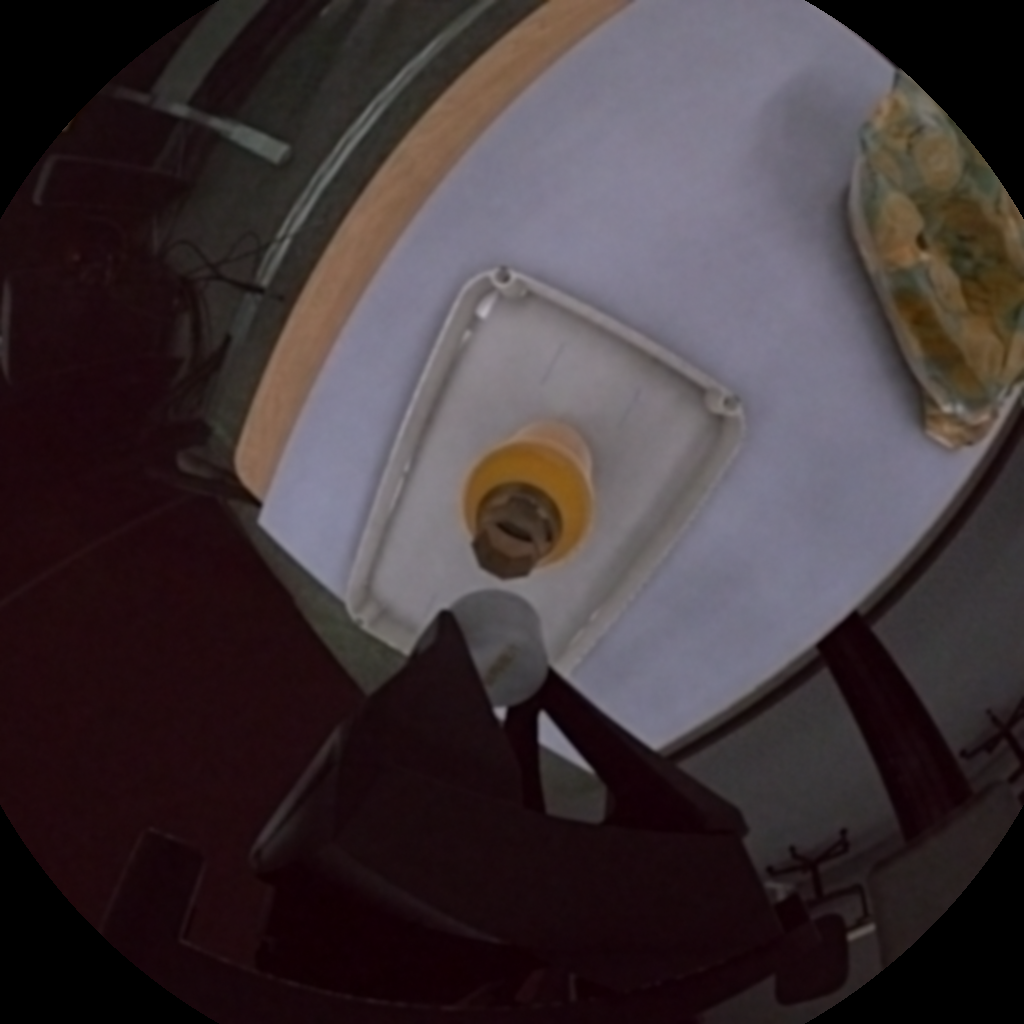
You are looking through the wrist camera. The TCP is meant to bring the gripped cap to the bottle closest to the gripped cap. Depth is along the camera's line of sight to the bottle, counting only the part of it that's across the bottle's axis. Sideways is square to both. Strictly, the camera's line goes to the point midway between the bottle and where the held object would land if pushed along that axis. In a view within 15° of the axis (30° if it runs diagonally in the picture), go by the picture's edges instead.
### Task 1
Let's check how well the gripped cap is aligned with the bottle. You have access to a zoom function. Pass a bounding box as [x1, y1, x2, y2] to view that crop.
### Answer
[370, 470, 650, 750]
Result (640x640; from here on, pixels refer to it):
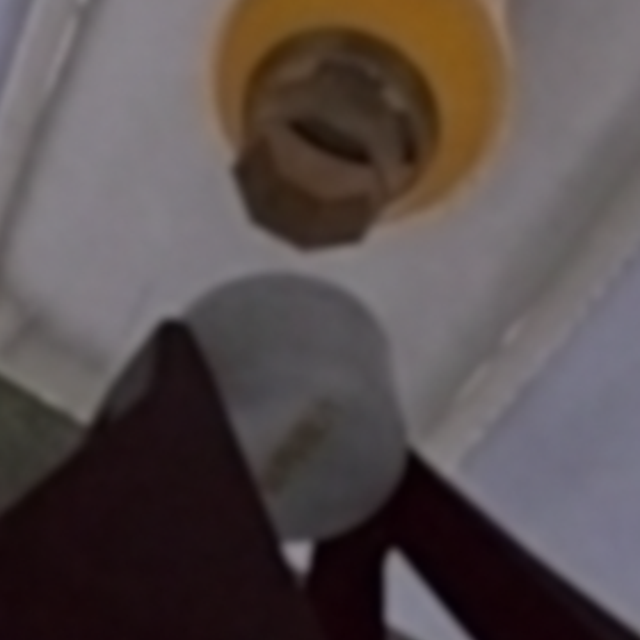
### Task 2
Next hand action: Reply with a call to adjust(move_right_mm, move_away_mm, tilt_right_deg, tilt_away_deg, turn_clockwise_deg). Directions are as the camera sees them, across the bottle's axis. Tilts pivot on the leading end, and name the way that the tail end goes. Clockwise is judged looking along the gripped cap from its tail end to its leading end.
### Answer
adjust(-6.7, -11.0, -15, 8, 0)
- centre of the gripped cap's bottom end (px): (276, 369)
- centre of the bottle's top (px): (309, 183)
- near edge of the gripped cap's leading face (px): (316, 275)
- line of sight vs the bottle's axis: 30°
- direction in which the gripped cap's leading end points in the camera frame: [-0.08, -0.34, 0.94]
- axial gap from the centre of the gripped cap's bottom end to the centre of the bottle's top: 30.5 mm
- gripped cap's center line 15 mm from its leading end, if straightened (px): (246, 443)
